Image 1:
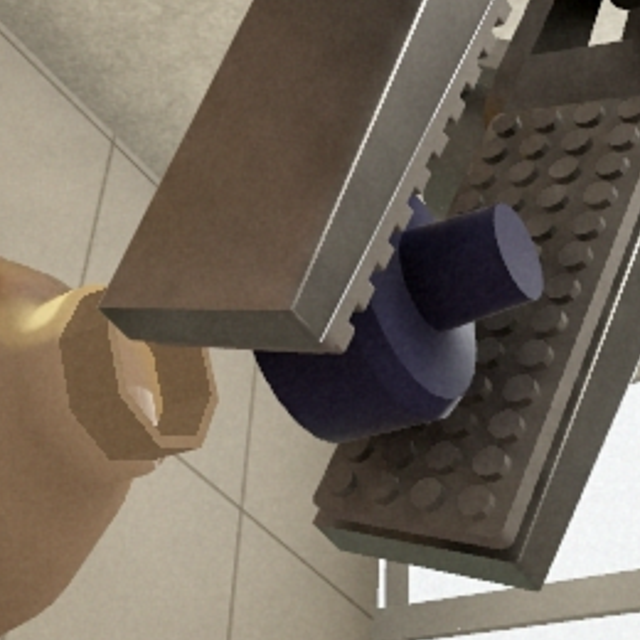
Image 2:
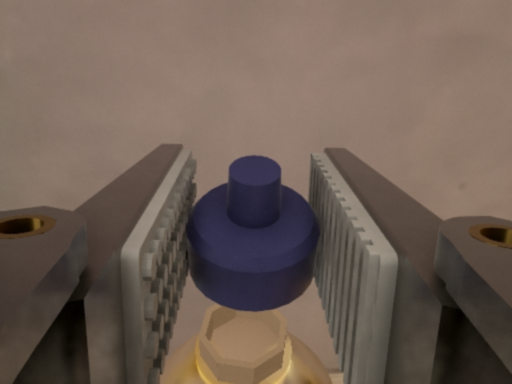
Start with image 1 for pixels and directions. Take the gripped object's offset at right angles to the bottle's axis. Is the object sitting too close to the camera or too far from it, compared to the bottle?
Too close

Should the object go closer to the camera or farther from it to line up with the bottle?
Farther

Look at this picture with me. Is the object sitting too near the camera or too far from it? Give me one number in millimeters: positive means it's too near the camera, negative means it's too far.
+2.3 mm
